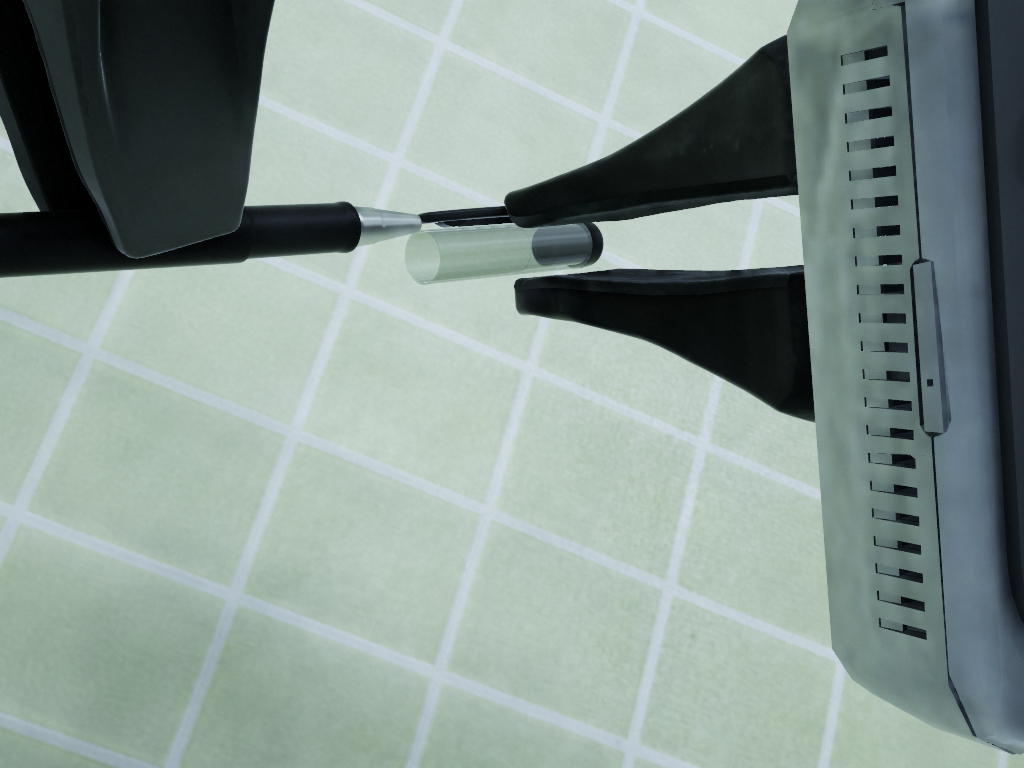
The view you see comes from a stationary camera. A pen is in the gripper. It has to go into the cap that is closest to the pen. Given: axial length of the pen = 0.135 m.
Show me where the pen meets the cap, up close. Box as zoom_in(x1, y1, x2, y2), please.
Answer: zoom_in(260, 80, 510, 330)
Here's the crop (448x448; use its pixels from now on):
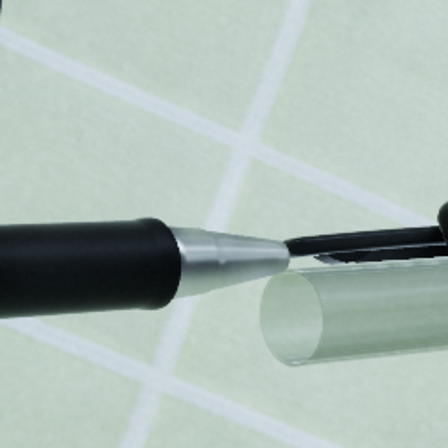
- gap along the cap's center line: 5.3 mm

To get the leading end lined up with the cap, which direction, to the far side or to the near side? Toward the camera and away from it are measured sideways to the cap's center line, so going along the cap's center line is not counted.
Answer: far side
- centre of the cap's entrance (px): [291, 317]
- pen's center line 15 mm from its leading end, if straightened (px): [157, 264]
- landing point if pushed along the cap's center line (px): [322, 254]
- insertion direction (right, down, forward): [0.71, -0.12, 0.69]

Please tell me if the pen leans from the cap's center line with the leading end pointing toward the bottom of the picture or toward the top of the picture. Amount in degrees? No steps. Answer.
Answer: 1° down
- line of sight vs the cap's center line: 49°
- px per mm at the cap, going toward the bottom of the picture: 10.2
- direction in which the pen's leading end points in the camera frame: [0.72, -0.11, 0.69]
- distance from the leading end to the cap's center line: 8.0 mm
